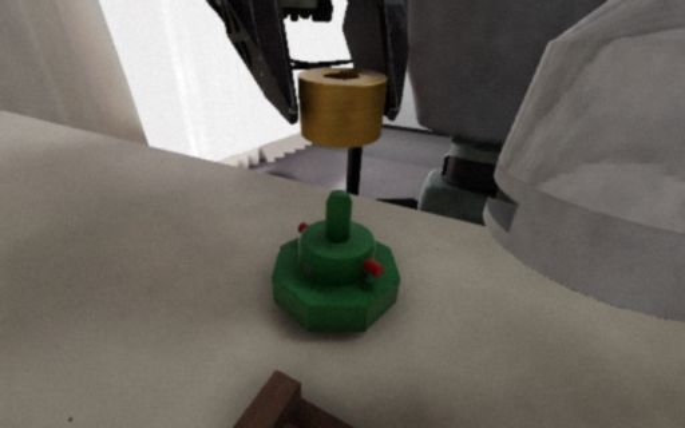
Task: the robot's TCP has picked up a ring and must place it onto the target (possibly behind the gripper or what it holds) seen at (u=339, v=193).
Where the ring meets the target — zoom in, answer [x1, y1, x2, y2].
[210, 0, 430, 220]
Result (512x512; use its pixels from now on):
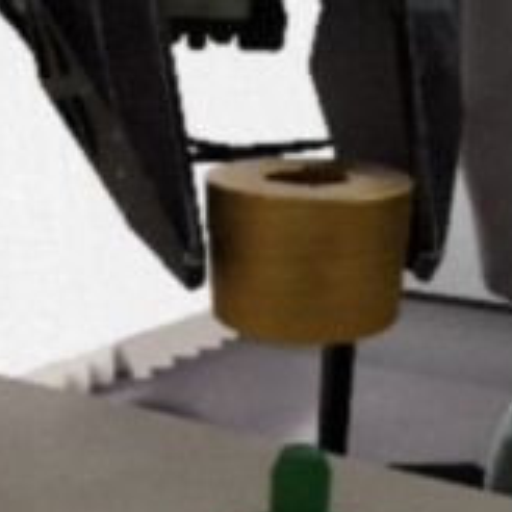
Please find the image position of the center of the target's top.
(302, 450)
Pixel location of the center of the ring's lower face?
(305, 308)
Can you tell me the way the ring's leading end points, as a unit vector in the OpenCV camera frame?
[-0.03, 0.81, 0.58]
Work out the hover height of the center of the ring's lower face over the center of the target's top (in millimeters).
18.2
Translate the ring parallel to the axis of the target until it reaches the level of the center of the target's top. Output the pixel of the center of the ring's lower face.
(299, 430)
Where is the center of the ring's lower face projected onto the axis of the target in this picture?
(308, 321)
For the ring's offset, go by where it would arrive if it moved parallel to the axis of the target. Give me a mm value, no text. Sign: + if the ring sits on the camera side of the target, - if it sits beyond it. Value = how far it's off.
-7.3
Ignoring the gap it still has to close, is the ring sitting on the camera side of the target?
No
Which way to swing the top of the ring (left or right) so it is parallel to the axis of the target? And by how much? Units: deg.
1 degree right
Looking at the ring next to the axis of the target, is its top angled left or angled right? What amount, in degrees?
1 degree left
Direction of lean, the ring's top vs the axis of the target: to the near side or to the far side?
near side
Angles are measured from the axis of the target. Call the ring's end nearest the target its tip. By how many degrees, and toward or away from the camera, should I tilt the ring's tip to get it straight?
7 degrees, toward the camera.
